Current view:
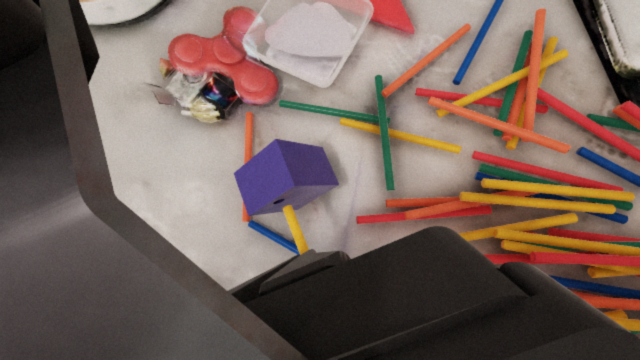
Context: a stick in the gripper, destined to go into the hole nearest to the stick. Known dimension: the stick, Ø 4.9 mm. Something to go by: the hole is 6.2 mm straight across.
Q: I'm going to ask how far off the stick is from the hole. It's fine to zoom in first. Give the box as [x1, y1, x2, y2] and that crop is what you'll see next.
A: [240, 160, 340, 260]
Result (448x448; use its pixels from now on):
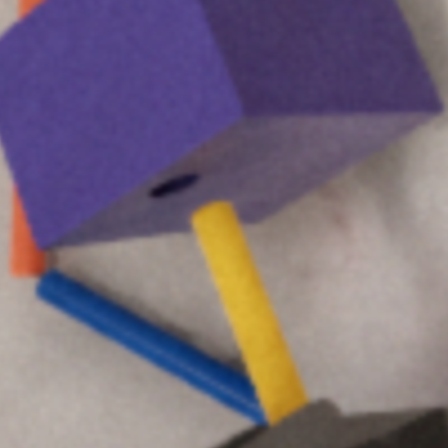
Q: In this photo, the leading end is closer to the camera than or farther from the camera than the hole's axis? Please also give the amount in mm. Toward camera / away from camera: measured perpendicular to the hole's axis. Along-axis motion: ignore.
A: 1.9 mm closer
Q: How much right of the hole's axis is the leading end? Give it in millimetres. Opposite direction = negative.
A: 2.7
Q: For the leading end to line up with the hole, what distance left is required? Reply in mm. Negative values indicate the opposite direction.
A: 2.7
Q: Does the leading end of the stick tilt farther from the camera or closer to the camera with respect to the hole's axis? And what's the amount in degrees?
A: 3.9 degrees farther
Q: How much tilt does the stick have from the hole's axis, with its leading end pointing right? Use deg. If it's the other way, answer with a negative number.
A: 0.0
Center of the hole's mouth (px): (174, 185)
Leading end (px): (210, 209)
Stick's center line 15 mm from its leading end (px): (258, 333)
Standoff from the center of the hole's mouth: 4.5 mm
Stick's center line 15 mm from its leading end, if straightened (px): (259, 334)
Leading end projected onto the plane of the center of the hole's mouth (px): (195, 172)
